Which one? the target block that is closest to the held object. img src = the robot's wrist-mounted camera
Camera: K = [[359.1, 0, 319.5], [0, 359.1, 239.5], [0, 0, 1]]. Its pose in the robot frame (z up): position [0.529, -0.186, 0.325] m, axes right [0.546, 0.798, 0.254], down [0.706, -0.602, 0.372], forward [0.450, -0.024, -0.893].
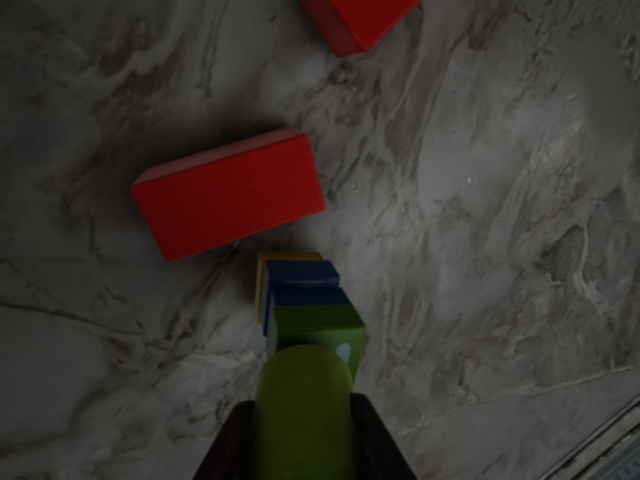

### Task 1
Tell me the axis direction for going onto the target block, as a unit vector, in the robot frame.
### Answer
[0.00, 0.00, -1.00]

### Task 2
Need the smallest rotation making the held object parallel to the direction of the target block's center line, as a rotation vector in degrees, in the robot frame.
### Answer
[-9, 7, 0]

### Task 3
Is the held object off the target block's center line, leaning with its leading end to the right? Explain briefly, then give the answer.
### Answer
Leading end at (304, 380)
20 mm back along its center line: (305, 439)
If it were straight, that would be at (321, 437)
The difference has a component of 15.6 px to the left
At about 4.02 px/mm, that's 15.6 / 4.02 = 3.9 mm
Its back end leans asin(3.9 / 20) = 11° that way, so its leading end points to the right
Answer: Yes

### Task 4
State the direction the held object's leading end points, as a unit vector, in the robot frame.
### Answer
[0.12, 0.16, -0.98]

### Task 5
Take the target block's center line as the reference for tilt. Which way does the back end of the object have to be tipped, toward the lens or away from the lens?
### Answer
Away from the lens

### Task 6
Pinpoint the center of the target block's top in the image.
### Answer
(319, 365)

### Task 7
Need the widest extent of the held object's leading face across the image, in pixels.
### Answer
94

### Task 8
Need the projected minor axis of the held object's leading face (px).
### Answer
73

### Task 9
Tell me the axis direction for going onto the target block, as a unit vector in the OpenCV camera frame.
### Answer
[-0.25, -0.37, 0.89]

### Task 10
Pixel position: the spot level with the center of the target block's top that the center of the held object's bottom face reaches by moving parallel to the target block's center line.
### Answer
(301, 369)
